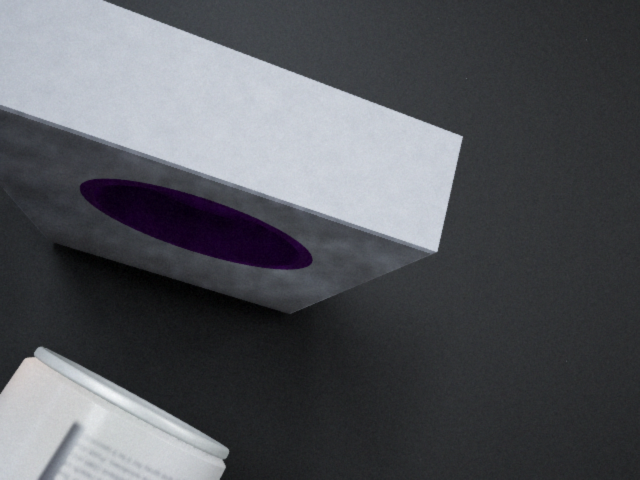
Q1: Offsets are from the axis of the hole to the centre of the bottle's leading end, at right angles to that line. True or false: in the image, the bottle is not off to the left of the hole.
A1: False
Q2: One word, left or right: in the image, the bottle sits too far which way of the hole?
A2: left
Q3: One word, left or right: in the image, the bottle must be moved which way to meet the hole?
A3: right
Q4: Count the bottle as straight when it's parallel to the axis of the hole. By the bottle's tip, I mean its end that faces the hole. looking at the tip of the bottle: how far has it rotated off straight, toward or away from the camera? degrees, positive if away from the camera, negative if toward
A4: +1.6°
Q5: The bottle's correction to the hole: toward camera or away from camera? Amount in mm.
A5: Away from camera, 6.3 mm.
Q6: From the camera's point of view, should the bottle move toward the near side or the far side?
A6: Toward the far side.
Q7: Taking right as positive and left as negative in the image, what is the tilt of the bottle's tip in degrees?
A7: 13.4°
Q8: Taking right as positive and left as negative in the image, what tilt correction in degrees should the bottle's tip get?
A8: -13.4°
